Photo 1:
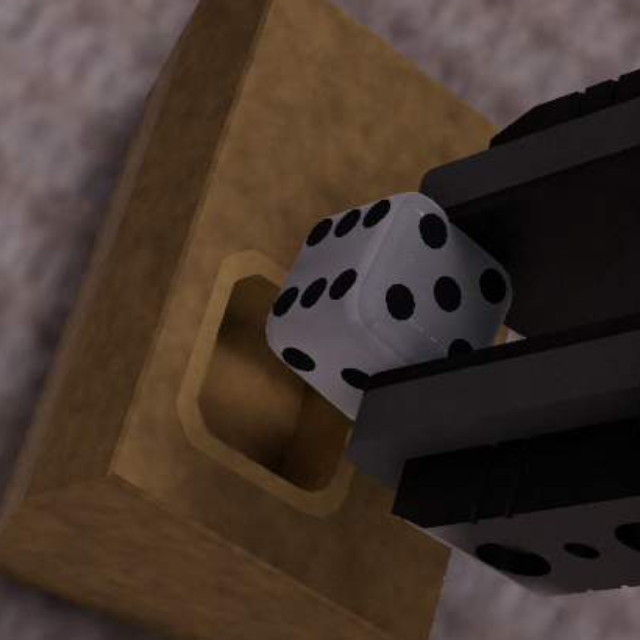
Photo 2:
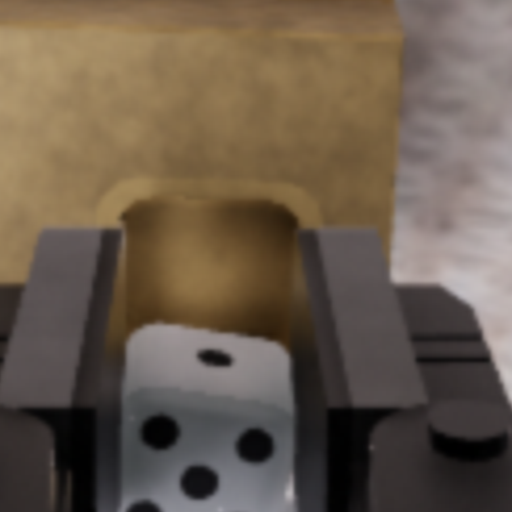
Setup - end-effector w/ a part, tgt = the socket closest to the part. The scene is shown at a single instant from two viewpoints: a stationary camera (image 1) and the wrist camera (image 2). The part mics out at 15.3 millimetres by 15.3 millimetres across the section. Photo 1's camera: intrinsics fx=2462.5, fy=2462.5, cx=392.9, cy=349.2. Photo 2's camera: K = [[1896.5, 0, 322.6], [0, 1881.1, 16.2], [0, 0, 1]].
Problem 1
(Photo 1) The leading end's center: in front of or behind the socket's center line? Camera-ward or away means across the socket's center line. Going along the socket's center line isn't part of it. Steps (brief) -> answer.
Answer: Photo 1: leading end at (334, 326), socket at (284, 383)
Photo 2: leading end at (200, 399), socket at (207, 284)
Let g be the gap along the axis, d the offset away from photo 1's camera, and s the offset downward in photo 1
s ≈ -3.8 mm
In photo 1 it looks 5.9 mm out along the axis: 0.65 g + 0.76 d + 0.01 s = 5.9
In photo 2 it looks 10.2 mm out along the axis: 0.37 g - 0.67 d - 0.64 s = 10.2
Solving: g = 13.8 mm, d = -4.0 mm
So: In front
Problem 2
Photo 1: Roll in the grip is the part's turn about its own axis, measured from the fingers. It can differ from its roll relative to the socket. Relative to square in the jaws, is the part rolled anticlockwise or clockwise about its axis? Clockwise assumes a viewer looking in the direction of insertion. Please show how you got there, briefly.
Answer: Across its leading end, its midline runs from (278, 276) to (389, 373)
Square in the fingers, that would run from (274, 288) to (393, 362)
So it's rolled about 10° clockwise
So: Clockwise
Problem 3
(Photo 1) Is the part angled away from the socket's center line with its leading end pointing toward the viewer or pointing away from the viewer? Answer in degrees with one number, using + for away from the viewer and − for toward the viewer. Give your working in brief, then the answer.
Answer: If it were straight, the part would be seen about 42° from end-on
It's seen about 41° from end-on
Its back end leans 42 - 41 = 1° toward the viewer, so its leading end points away from the viewer
So: 1
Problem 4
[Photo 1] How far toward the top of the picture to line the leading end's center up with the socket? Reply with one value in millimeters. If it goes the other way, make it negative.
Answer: -3.8
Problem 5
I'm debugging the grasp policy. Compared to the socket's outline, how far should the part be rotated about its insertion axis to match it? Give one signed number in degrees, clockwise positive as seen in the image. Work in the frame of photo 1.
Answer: -8°
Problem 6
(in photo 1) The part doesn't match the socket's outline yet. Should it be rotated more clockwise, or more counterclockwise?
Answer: It should be rotated more counterclockwise.
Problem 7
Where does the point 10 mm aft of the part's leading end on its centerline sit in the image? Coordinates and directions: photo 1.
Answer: (407, 305)
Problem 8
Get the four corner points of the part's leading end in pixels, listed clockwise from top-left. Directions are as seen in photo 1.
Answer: (310, 214), (417, 311), (359, 437), (246, 341)
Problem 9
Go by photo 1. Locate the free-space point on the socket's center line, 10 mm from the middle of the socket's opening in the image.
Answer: (352, 364)
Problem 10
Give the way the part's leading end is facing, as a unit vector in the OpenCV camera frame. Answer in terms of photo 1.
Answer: [-0.65, 0.17, 0.74]
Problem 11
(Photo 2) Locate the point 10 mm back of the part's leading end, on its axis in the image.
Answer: (199, 452)
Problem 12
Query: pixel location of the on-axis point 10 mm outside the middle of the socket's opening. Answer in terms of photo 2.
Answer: (204, 326)
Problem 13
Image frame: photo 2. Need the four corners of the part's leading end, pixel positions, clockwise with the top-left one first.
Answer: (132, 312), (295, 337), (265, 484), (105, 461)
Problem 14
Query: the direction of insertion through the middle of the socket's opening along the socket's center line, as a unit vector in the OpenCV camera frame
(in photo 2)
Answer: [-0.03, -0.24, 0.97]
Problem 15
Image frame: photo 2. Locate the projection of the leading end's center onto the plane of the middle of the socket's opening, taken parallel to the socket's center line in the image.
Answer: (204, 338)
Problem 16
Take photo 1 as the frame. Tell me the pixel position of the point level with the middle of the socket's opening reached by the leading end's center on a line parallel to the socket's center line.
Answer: (241, 355)
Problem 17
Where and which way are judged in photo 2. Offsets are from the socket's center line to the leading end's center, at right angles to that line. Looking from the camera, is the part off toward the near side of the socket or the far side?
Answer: Far side
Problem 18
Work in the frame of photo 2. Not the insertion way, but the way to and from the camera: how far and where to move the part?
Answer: 5.5 mm closer to the camera
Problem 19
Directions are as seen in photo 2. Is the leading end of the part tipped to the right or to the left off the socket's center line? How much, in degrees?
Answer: Left, 2°
